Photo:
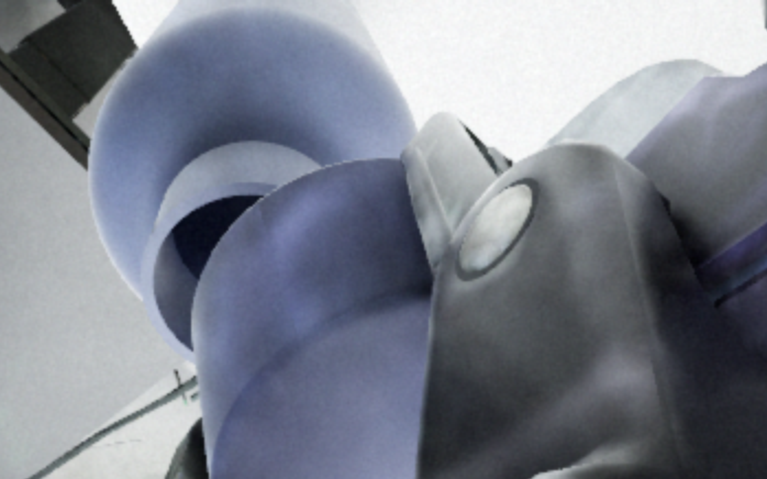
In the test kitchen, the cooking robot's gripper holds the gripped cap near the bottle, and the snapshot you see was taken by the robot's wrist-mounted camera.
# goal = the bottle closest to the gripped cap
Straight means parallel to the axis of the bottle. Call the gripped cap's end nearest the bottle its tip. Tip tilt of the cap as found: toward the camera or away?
As found, the tip is tilted 6° toward the camera.
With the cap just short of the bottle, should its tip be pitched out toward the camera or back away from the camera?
Back away from the camera
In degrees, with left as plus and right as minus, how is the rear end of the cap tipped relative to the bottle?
-9°
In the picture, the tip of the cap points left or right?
left
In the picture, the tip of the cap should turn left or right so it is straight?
right
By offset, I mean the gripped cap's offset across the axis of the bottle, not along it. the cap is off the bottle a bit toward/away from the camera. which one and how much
toward, 10.6 mm
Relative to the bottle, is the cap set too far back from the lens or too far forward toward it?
Too far forward toward the lens, 10.6 mm.
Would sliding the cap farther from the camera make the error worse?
No
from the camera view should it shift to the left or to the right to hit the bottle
to the left
